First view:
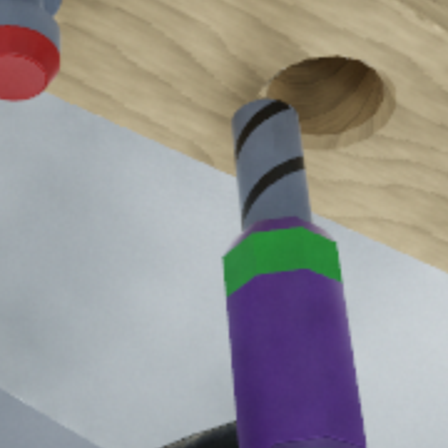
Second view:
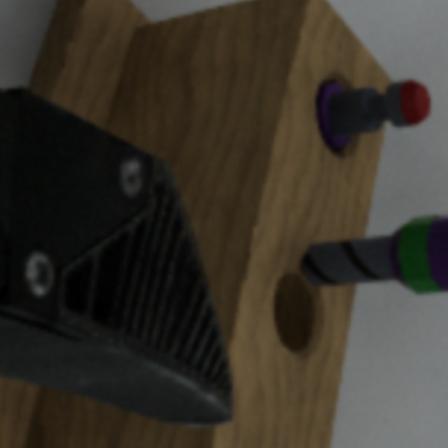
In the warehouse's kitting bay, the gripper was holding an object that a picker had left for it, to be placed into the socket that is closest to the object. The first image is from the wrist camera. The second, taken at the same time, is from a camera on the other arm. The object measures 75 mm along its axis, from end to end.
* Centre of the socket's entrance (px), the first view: (326, 105)
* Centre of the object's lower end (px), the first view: (263, 104)
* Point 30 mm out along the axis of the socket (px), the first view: (351, 286)
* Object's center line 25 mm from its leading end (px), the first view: (280, 256)
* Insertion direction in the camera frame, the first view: [-0.14, -0.81, 0.57]
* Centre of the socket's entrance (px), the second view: (299, 311)
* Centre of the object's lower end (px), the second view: (303, 266)
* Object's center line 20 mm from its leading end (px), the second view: (388, 258)
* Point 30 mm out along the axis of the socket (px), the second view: (429, 299)
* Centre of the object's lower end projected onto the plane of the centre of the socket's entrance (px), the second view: (296, 267)
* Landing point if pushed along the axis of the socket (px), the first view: (262, 96)

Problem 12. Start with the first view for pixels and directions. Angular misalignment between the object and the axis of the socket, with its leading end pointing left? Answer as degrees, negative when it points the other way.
+1

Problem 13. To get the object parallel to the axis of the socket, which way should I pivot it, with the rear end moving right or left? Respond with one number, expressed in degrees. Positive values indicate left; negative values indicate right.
+1

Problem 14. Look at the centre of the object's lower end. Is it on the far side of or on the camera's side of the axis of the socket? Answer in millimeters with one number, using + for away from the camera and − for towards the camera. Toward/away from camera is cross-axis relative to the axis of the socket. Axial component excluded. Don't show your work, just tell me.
-3

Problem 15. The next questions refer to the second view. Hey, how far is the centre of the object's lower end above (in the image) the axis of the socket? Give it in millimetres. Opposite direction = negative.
+9

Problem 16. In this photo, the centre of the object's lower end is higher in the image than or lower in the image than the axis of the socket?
Higher
